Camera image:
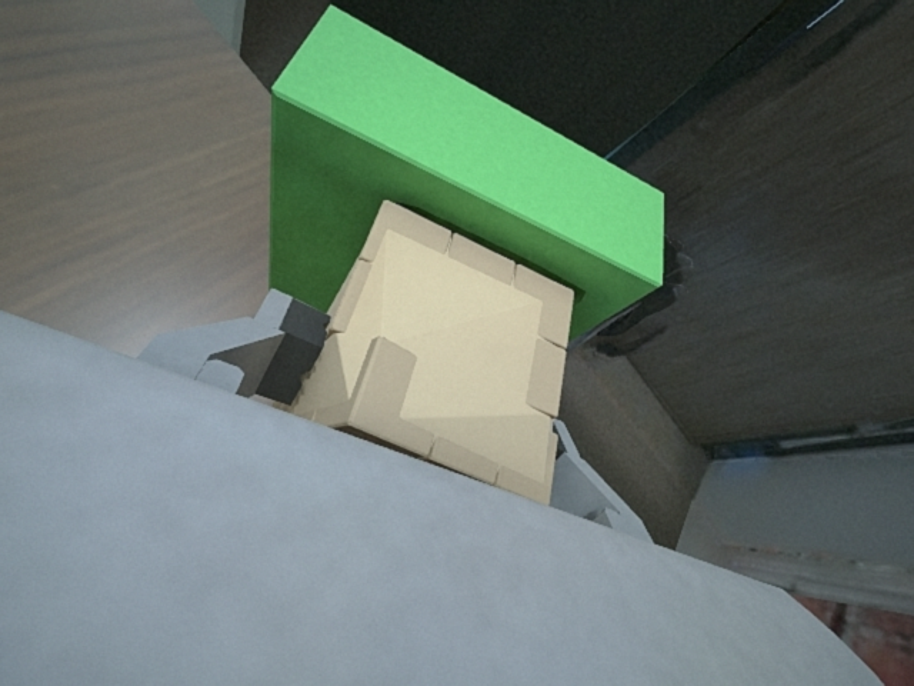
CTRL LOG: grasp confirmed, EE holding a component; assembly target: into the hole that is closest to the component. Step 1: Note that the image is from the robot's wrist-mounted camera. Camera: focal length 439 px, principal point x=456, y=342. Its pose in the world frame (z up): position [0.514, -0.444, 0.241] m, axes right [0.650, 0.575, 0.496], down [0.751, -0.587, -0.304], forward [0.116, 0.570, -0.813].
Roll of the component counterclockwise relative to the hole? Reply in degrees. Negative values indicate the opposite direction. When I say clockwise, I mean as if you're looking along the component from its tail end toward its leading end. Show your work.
Across its leading end, its midline runs from x=361, y=256 to x=522, y=328
Matched to the hole, that would run from x=360, y=257 to x=523, y=327
So it's rolled about 1° clockwise
Answer: -1
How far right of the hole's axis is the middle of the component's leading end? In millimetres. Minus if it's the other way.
-3.4
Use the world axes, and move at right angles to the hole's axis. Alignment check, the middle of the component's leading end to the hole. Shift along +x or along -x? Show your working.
Move right ≈ 3.4 mm, along [0.84, 0.41, 0.36]
Move farther from the camera ≈ 4.5 mm, along [0.32, 0.16, -0.93]
x: 3.4 × 0.84 + 4.5 × 0.32 = 4.3 mm
Answer: +x
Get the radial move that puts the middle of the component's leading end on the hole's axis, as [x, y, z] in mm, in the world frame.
[4.3, 2.1, -3.0]
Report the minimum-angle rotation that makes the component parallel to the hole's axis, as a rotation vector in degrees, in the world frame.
[-1, 0, 0]
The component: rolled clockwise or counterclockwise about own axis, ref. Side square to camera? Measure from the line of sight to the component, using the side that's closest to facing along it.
clockwise
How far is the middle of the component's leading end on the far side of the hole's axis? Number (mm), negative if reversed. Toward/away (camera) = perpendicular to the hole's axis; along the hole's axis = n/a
-4.5
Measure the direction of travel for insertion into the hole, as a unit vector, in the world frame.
[-0.44, 0.90, 0.00]
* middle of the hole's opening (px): x=456, y=297
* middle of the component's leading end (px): x=446, y=294
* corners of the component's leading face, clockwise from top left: x=384, y=197, x=575, y=290, x=485, y=355, x=345, y=297
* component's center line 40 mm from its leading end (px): x=409, y=417
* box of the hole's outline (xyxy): [351, 194, 594, 361]
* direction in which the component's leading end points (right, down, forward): [0.23, -0.86, 0.45]
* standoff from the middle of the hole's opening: 2.8 mm
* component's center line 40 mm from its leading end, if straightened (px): x=410, y=417
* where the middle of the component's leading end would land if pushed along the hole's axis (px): x=448, y=286
